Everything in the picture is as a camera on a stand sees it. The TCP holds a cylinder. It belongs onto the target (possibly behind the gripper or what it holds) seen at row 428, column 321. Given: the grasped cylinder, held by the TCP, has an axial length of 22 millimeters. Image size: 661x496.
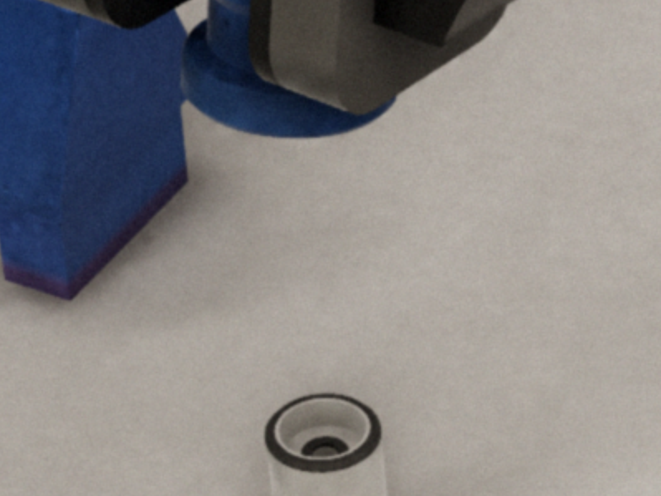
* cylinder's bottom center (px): (289, 92)
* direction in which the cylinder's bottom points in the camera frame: [-0.07, 0.86, 0.51]
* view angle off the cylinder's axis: 62°
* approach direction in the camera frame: [0.04, 0.78, 0.62]

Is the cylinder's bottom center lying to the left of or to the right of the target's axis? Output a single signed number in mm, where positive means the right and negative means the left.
0.0

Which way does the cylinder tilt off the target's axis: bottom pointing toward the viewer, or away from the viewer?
toward

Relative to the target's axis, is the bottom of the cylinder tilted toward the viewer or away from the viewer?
toward

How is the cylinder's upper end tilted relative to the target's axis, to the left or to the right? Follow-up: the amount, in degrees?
right, 7°

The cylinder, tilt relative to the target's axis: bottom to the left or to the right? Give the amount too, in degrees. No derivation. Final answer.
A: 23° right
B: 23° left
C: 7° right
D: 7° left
D
